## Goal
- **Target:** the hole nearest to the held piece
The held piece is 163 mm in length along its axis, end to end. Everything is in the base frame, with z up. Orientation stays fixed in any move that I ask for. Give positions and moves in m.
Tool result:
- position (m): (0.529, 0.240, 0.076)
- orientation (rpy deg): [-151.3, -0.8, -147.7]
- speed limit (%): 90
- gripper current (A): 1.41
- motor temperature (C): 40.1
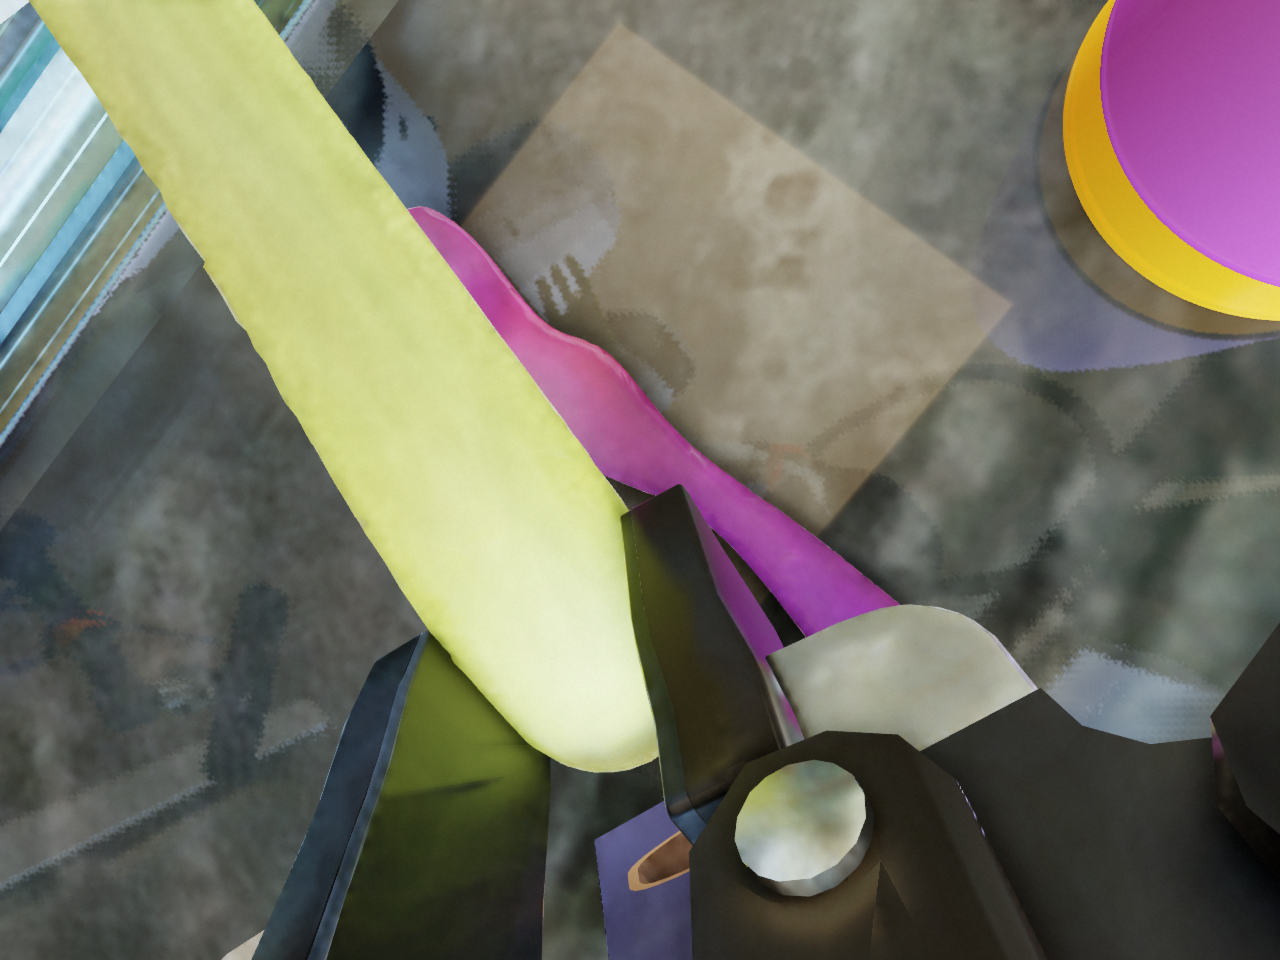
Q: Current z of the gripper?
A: 0.076
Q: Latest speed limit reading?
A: 90%
